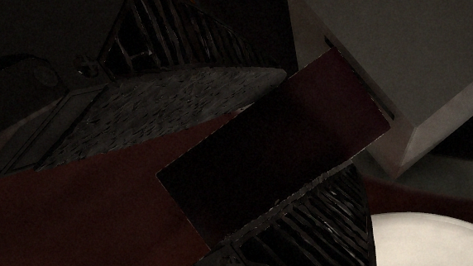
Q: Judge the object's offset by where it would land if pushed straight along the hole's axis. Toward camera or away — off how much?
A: 5.4 mm toward the camera.
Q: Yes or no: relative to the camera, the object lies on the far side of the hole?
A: No
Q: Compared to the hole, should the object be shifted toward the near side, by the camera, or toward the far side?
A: Toward the far side, 5.4 mm.
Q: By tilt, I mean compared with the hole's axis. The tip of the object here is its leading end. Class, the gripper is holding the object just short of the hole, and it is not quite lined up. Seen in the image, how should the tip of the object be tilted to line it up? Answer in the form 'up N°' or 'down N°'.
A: up 3°
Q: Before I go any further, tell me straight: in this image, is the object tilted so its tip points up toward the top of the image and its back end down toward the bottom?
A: No
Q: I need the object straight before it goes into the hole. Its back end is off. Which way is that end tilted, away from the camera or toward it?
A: Toward the camera.
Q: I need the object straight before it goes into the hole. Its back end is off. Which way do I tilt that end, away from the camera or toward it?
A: Away from the camera.
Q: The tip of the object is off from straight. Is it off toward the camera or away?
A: away
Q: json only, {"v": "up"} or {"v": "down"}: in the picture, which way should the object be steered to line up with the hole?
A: {"v": "up"}
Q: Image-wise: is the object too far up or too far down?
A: Too far down
